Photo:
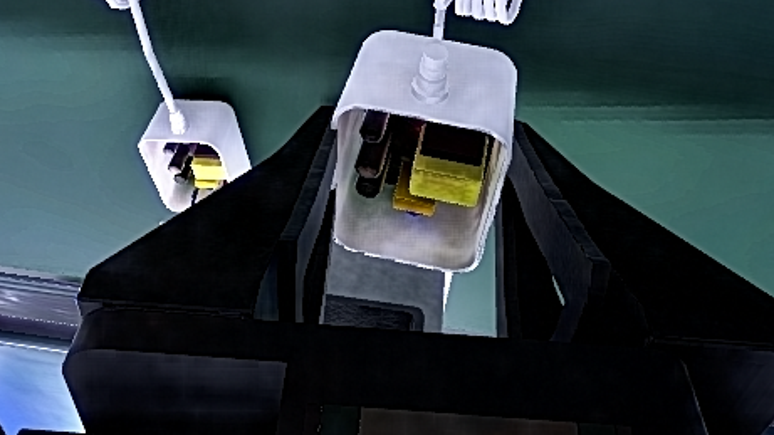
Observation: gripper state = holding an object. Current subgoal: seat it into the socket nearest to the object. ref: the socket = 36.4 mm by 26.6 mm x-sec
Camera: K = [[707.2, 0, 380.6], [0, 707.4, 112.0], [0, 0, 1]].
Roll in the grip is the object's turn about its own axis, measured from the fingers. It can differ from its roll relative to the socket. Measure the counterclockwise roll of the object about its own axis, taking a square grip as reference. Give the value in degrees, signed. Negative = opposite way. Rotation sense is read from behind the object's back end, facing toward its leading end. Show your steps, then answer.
Across its leading end, its midline runs from (352, 208) to (468, 233)
Square in the fingers, that would run from (351, 216) to (469, 225)
So it's rolled about 9° clockwise
Answer: -9
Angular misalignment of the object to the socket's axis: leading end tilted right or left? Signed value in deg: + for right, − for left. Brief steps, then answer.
Leading end at (410, 221)
50 mm back along its center line: (434, 67)
If it were straight, that would be at (436, 61)
The difference has a component of 1.2 px left
At about 5.24 px/mm, that's 1.2 / 5.24 = 0.2 mm
Its back end leans asin(0.2 / 50) = 0° that way
Answer: 0
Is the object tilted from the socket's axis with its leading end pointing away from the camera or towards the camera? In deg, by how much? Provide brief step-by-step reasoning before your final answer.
If it were straight, the object would be seen about 38° from end-on
It's seen about 36° from end-on
Its back end leans 38 - 36 = 2° towards the camera, so its leading end points away from the camera
Answer: away, 2°
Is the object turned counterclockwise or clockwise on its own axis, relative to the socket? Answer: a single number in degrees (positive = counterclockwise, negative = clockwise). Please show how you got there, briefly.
Across its leading end, its midline runs from (352, 208) to (468, 233)
Matched to the socket, that would run from (351, 213) to (469, 229)
So it's rolled about 5° clockwise
Answer: -5
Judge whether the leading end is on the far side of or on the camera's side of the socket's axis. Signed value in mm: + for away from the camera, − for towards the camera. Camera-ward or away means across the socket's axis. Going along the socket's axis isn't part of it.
-0.2
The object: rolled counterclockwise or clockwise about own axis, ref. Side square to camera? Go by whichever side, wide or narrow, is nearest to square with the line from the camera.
clockwise
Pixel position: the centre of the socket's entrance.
(354, 343)
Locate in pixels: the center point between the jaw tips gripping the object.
(420, 133)
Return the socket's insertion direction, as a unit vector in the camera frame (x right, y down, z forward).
[-0.07, 0.72, 0.69]
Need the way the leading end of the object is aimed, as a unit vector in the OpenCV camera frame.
[-0.07, 0.70, 0.71]
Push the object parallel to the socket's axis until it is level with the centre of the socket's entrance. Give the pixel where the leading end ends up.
(388, 349)
